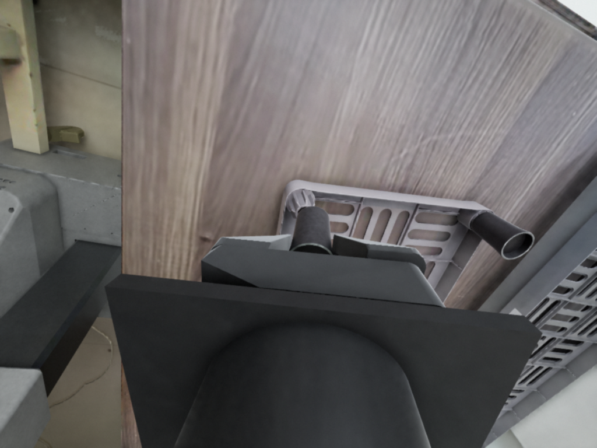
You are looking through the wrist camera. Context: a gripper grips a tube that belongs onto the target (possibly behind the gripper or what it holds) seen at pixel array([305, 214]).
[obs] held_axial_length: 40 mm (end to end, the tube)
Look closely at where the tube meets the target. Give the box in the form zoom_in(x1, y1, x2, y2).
zoom_in(270, 180, 370, 280)
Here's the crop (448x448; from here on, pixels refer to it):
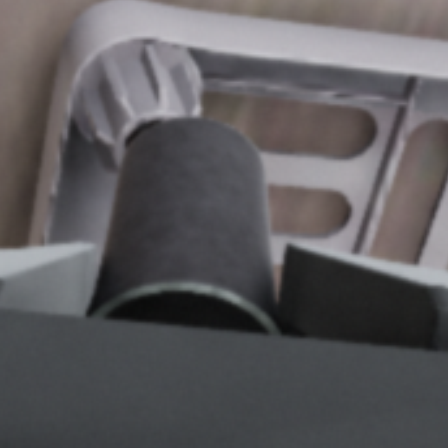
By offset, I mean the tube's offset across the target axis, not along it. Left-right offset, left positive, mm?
-4 mm
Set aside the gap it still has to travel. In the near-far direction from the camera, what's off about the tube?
It's too near the camera.
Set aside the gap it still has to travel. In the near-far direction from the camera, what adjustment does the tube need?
Move it farther from the camera.
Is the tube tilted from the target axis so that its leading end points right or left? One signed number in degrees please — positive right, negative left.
+15
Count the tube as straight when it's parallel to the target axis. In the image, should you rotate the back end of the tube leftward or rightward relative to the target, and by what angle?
Rightward, 15°
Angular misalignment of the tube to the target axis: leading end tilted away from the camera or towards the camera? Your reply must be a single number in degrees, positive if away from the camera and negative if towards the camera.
-4
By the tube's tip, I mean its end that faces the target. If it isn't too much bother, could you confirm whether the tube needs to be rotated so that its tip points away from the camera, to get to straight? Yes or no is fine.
Yes
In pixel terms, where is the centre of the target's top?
(157, 152)
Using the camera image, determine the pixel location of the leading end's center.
(192, 171)
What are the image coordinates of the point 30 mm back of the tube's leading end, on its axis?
(184, 307)
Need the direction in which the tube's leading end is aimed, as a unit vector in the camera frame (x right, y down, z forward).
[0.08, -0.63, 0.77]
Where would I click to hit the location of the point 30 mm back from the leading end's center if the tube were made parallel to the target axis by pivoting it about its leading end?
(235, 280)
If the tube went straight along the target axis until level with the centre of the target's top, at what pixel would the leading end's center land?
(180, 138)
